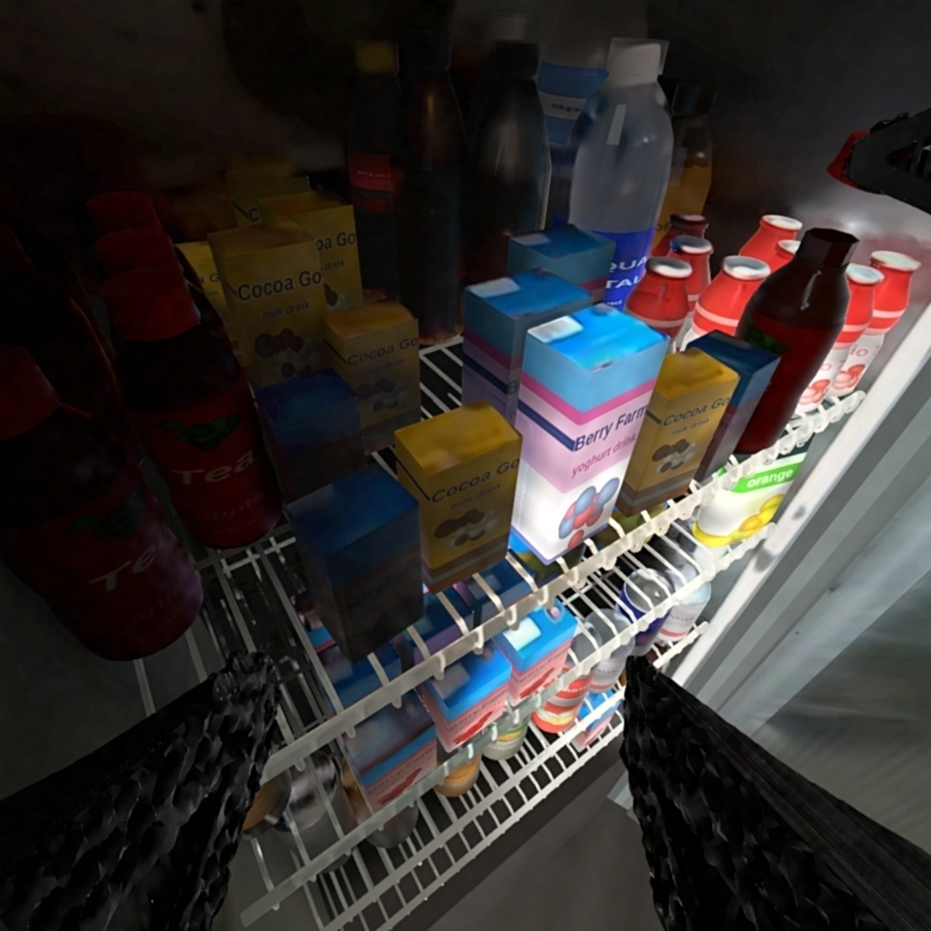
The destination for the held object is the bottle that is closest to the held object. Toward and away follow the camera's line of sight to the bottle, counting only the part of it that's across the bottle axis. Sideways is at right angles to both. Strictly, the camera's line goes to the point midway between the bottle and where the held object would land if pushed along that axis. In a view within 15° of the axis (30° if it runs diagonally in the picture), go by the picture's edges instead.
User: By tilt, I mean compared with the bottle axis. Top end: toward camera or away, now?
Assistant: toward
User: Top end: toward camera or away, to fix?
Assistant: away
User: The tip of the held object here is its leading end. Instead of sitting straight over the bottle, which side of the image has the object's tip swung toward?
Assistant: Left
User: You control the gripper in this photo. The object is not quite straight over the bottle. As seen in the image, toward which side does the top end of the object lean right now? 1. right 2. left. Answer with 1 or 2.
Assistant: 1
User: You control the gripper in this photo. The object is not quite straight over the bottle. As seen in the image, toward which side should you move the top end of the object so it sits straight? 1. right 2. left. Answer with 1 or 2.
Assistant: 2
